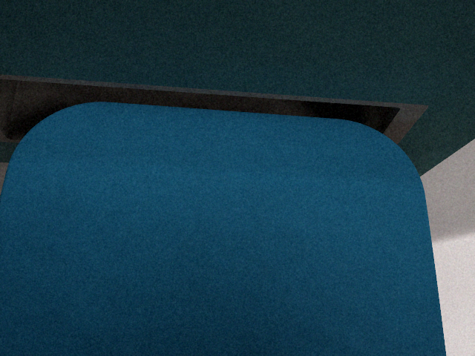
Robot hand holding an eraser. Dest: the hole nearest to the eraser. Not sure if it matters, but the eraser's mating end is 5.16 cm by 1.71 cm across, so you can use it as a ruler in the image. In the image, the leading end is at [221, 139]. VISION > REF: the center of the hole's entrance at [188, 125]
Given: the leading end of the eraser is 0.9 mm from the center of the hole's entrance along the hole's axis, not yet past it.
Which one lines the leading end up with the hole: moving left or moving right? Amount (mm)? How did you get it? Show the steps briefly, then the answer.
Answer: Leading end at [221, 139], hole at [188, 125]
Gap along the axis ≈ 0.9 mm
Pushed straight in, it lands at [221, 133]
Its miss has a component of 33.6 px right
Scale that way ≈ 7.25 px/mm
Offset = 33.6 / 7.25 = 4.6 mm
=> 4.6 mm left
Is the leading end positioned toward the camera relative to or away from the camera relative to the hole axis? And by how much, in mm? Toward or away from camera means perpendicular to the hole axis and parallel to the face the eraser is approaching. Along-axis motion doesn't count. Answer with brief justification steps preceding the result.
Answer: Leading end at [221, 139], hole at [188, 125]
Gap along the axis ≈ 0.9 mm
Pushed straight in, it lands at [221, 133]
Its miss has a component of 5.4 px away from the camera
Scale that way ≈ 2.76 px/mm
Offset = 5.4 / 2.76 = 2.0 mm
=> 2.0 mm away
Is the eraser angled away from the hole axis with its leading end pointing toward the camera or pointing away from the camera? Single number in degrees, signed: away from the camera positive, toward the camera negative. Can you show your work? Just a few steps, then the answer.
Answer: If it were straight, the eraser would be seen about 69° from end-on
It's seen about 59° from end-on
Its back end leans 69 - 59 = 10° toward the camera, so its leading end points away from the camera
=> 10
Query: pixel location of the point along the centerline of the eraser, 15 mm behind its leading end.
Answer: [215, 241]
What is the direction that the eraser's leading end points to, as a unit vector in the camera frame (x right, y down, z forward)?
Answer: [0.03, -0.90, 0.44]
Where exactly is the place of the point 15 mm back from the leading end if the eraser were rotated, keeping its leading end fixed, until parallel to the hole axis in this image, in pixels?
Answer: [215, 246]
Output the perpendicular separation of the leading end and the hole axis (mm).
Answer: 5.0
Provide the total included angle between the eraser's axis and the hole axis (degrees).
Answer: 9
